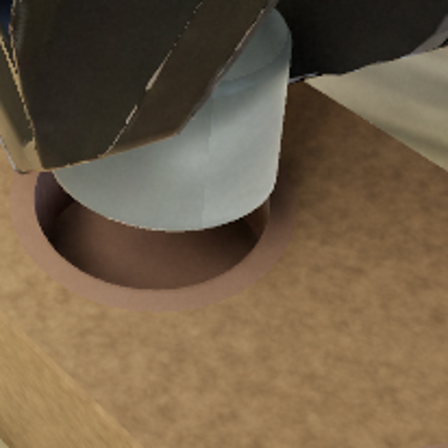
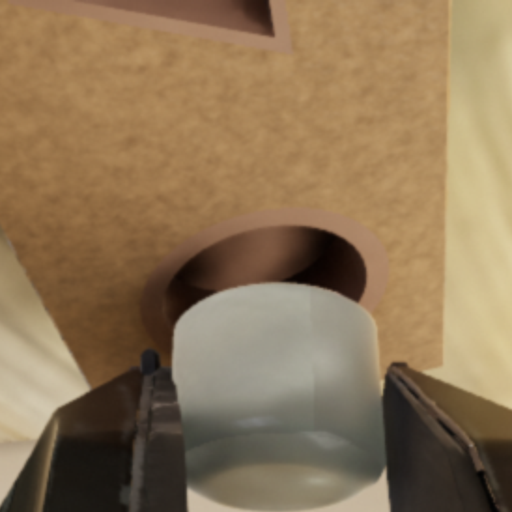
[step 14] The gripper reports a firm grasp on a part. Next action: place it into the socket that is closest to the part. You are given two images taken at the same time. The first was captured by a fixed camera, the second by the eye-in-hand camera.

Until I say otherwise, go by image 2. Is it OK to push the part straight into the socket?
Not yet. Swing the part's rear end 11° right and 6° towards the camera, pivoting on its leading end. Shift the part 1.8 mm away from the camera. Then slide it straight in.
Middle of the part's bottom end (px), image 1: [160, 164]
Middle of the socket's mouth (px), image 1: [149, 196]
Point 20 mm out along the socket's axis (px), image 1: [145, 56]
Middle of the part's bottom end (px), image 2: [273, 333]
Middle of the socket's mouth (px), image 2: [264, 297]
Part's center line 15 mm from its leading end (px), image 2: [275, 462]
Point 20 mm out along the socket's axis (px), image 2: [301, 447]
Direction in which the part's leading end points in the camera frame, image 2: [0.05, -0.89, 0.46]
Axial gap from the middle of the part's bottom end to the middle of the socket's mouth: 6.5 mm
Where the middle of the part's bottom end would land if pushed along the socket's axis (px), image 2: [262, 287]
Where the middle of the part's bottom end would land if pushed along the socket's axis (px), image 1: [161, 206]
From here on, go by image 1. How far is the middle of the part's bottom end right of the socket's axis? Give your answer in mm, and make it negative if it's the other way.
1.2
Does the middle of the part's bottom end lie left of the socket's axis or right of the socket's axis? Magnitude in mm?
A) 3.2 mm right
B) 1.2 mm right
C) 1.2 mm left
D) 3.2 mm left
B
